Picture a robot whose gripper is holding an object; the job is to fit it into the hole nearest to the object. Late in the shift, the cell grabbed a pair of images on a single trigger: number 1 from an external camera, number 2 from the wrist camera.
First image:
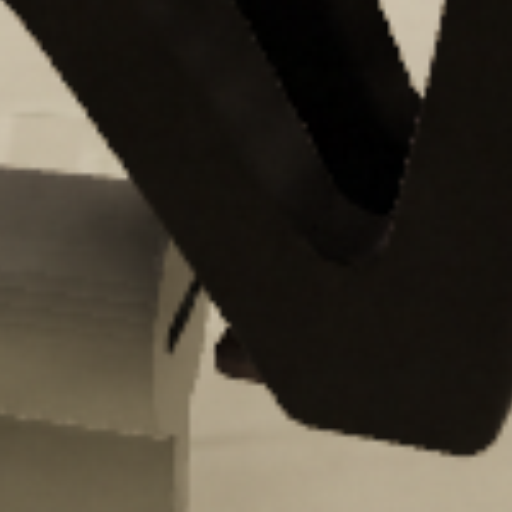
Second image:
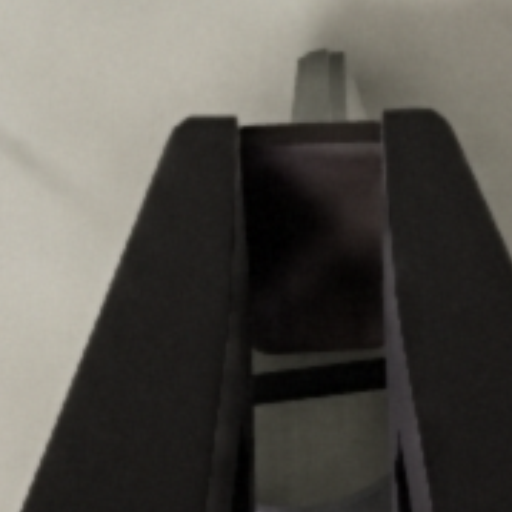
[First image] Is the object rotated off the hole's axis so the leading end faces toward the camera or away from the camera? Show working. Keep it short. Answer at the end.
If it were straight, the object would be seen about 79° from end-on
It's seen about 66° from end-on
Its back end leans 79 - 66 = 13° toward the camera, so its leading end points away from the camera
Answer: Away

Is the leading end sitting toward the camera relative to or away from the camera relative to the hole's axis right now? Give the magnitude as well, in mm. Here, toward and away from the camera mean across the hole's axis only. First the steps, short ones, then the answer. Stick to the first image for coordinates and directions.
The first image: leading end at (229, 331), hole at (184, 312)
The second image: leading end at (321, 343), hole at (308, 382)
Let g be the gap along the axis, d the offset away from the first image's camera, and s the offset downward in the first image
s ≈ 0.8 mm
In the first image it looks 3.3 mm out along the axis: 0.98 g + 0.21 d = 3.3
In the second image it looks 1.6 mm across the axis (right is positive): -0.61 d + 0.79 s = 1.6
Solving: g = 3.7 mm, d = -1.6 mm
Answer: Toward, 1.6 mm

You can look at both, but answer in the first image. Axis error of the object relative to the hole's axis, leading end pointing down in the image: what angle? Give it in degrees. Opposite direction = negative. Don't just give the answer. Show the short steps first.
Leading end at (229, 331)
10 mm back along its center line: (363, 354)
If it were straight, that would be at (372, 350)
The difference has a component of 4.6 px down in the image
At about 15.42 px/mm, that's 4.6 / 15.42 = 0.3 mm
Its back end leans asin(0.3 / 10) = 2° that way, so its leading end points up in the image
Answer: -2
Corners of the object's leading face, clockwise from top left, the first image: (253, 291), (255, 309), (204, 372), (202, 354)
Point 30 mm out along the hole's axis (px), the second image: (162, 34)
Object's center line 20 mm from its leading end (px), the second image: (305, 135)
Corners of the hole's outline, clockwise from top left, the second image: (231, 376), (387, 356), (388, 388), (229, 408)
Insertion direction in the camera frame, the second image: [0.28, 0.75, 0.60]
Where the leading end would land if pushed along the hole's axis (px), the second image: (336, 380)
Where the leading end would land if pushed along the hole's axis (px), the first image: (178, 324)

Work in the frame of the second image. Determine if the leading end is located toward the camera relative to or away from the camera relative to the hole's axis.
Toward

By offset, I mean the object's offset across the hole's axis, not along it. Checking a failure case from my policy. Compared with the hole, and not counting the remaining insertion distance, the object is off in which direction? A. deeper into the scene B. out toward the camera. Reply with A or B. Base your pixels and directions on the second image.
B

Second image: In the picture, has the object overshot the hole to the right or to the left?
It has overshot to the right.
